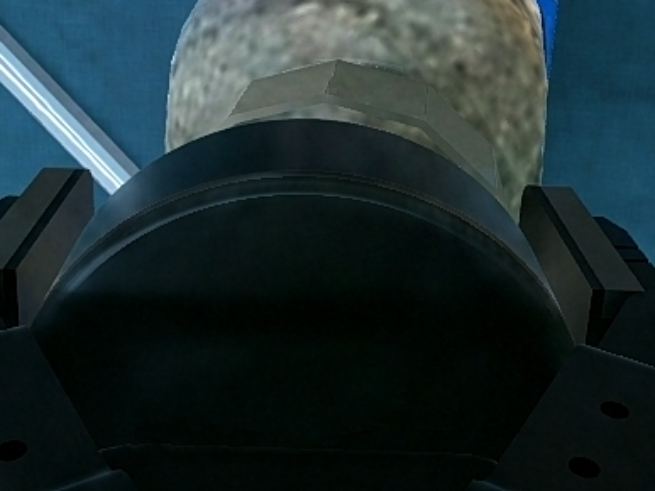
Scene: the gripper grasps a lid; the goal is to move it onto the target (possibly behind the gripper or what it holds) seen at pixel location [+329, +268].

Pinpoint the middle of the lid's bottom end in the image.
[303, 348]

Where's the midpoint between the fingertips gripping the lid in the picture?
[307, 228]

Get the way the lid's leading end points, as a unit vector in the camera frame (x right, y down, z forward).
[-0.02, -0.29, 0.96]

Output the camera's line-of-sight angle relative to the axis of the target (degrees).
31°

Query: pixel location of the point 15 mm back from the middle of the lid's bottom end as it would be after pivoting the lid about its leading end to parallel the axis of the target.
[284, 424]

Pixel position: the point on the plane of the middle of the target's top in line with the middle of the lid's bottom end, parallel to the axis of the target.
[327, 253]

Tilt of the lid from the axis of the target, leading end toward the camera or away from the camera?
Away

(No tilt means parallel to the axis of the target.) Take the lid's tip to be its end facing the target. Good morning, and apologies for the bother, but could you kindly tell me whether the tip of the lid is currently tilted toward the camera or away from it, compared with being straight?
Away

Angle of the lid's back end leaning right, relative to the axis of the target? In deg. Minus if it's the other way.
7

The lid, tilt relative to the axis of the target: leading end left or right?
Left

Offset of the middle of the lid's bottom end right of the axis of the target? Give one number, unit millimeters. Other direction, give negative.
-0.9

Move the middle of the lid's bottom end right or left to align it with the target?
Right

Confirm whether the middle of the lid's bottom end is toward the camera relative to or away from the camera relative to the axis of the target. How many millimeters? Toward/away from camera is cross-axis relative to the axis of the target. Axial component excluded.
Toward, 2.4 mm

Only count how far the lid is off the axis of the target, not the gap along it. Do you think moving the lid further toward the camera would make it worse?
Yes
